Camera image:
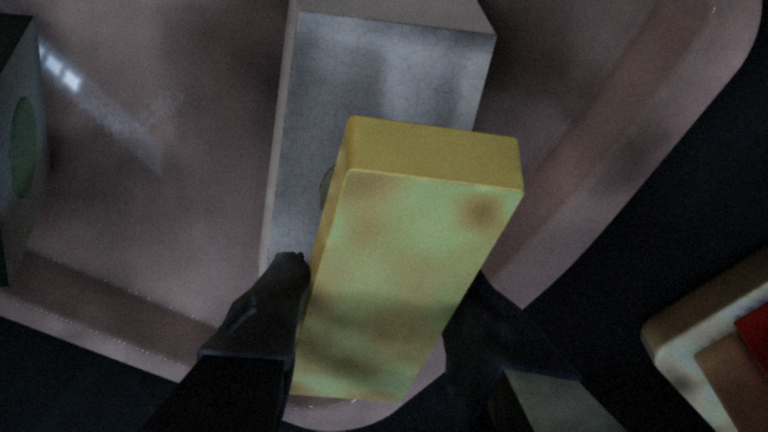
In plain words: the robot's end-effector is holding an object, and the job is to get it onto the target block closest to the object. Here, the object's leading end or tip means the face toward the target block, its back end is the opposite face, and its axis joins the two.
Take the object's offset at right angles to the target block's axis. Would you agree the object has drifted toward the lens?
No
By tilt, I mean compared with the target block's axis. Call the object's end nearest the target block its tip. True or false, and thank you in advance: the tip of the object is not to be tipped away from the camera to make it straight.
False
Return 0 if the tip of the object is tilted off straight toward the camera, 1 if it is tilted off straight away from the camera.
0
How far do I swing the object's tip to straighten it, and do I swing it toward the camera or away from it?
19°, away from the camera
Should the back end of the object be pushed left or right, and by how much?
Right, 9°
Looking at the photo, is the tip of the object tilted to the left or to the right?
To the right.
